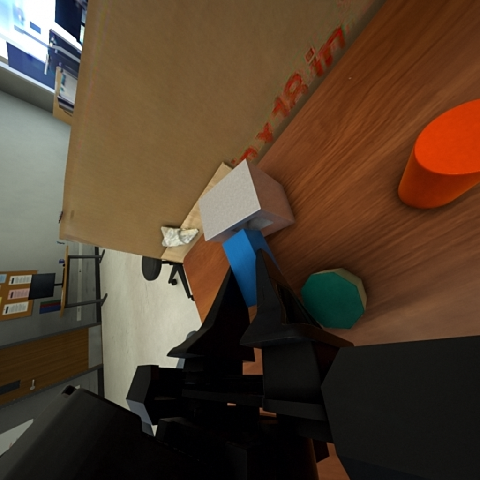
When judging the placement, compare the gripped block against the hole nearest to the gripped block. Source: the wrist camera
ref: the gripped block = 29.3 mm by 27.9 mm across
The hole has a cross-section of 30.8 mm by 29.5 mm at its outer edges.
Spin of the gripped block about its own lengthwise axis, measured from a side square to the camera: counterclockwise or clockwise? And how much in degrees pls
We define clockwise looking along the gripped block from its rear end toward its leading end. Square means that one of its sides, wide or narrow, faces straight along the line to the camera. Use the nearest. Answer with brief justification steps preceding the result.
Across its leading end, its midline runs from [231, 243] to [252, 229]
Square to the camera, that would run from [228, 242] to [254, 230]
So it's rolled about 32° counterclockwise
=> 32° counterclockwise
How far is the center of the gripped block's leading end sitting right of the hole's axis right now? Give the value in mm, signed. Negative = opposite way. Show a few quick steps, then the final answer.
Leading end at [241, 236], hole at [253, 226]
Gap along the axis ≈ 5.0 mm
Pushed straight in, it lands at [240, 232]
Its miss has a component of 13.7 px left
Scale that way ≈ 1.06 px/mm
Offset = 13.7 / 1.06 = 12.9 mm
=> -12.9
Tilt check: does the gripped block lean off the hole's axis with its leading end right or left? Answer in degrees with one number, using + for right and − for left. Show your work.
Leading end at [241, 236]
20 mm back along its center line: [250, 255]
If it were straight, that would be at [246, 256]
The difference has a component of 3.7 px right
At about 1.09 px/mm, that's 3.7 / 1.09 = 3.4 mm
Its rear end leans asin(3.4 / 20) = 10° that way, so its leading end points left
=> -10
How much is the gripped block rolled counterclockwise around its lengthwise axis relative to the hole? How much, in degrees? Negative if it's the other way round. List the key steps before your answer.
Across its leading end, its midline runs from [231, 243] to [252, 229]
Matched to the hole, that would run from [232, 243] to [252, 229]
So it's rolled about 2° clockwise
=> -2
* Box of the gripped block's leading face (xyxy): [221, 227, 260, 243]
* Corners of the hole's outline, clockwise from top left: [230, 230], [255, 216], [274, 222], [250, 234]
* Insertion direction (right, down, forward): [-0.23, -0.93, 0.28]
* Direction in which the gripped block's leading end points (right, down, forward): [-0.39, -0.87, 0.30]
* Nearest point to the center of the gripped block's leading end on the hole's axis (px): [254, 231]
